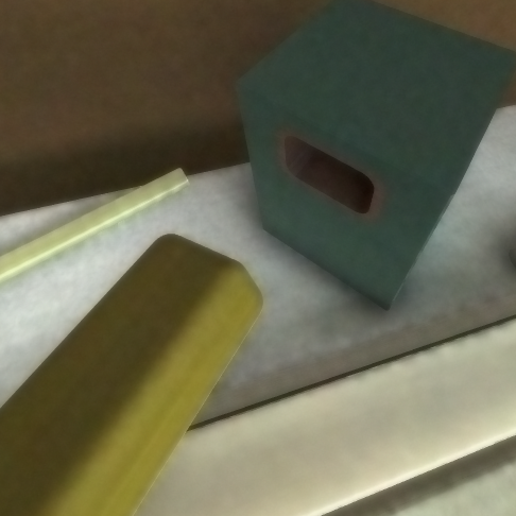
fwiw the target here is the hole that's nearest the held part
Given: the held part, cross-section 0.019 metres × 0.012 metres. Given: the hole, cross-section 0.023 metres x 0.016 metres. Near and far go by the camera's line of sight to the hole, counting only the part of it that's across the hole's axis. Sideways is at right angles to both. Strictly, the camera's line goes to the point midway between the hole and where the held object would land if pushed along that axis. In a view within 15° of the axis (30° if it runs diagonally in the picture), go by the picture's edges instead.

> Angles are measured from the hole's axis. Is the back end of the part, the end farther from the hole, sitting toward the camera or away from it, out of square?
Toward the camera
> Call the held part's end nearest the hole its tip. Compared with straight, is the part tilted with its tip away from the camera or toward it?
It's tilted with its tip away from the camera.
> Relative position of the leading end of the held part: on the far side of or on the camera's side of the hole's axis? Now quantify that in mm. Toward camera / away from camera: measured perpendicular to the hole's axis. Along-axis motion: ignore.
Camera's side, 10.9 mm
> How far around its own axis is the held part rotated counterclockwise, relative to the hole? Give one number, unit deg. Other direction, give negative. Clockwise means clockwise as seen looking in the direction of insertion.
+20
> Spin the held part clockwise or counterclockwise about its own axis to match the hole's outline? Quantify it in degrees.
Clockwise, 20°
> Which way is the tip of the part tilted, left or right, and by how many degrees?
Left, 3 degrees
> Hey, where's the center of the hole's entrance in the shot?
(326, 175)
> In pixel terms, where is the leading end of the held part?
(217, 261)
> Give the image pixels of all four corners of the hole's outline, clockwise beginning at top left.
(283, 130), (376, 180), (367, 218), (286, 171)
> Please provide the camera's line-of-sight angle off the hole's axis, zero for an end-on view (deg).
61°
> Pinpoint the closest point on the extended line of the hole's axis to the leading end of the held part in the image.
(236, 292)
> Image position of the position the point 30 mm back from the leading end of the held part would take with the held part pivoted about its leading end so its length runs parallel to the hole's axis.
(39, 472)
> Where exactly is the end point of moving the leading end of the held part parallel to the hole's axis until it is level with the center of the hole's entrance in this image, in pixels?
(321, 138)
